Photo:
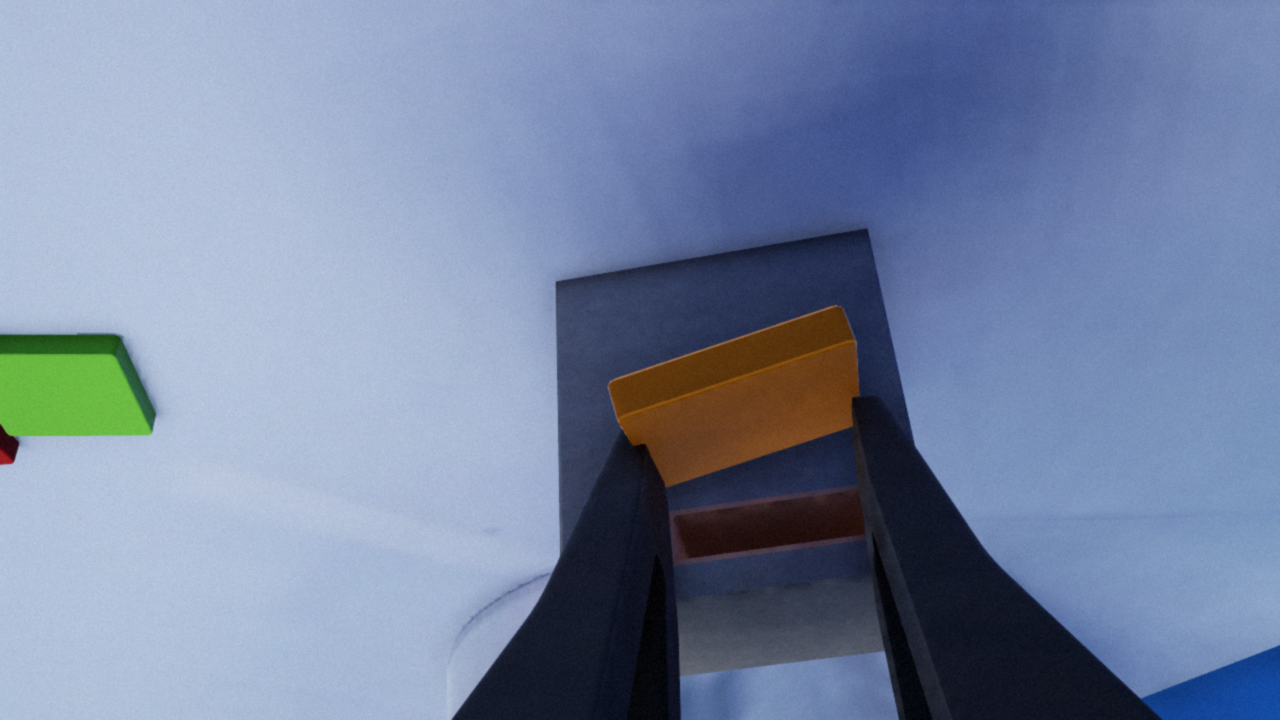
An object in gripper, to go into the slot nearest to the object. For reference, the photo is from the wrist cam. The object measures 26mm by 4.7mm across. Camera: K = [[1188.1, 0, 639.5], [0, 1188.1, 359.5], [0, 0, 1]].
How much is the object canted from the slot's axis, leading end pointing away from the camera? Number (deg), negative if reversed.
12
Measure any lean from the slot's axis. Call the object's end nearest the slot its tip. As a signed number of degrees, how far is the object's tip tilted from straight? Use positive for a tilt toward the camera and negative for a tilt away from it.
-12°
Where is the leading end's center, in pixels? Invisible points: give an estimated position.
(754, 440)
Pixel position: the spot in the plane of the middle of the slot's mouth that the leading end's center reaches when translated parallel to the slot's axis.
(774, 526)
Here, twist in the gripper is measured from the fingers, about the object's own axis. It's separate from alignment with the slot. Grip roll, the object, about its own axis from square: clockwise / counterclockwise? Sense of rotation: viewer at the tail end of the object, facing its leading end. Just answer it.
Counterclockwise
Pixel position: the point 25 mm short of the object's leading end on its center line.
(730, 364)
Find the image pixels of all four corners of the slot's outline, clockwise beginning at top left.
(673, 515), (871, 487), (880, 532), (676, 560)
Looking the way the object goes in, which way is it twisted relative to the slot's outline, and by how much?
Counterclockwise, 10°
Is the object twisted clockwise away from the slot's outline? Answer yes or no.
No
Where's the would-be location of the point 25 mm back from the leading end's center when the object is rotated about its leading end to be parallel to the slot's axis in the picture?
(726, 322)
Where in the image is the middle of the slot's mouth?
(774, 523)
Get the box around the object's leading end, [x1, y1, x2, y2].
[649, 390, 861, 490]
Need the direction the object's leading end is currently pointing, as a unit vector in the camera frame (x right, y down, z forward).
[0.19, 0.38, 0.91]
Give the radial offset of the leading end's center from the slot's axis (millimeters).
0.4 mm
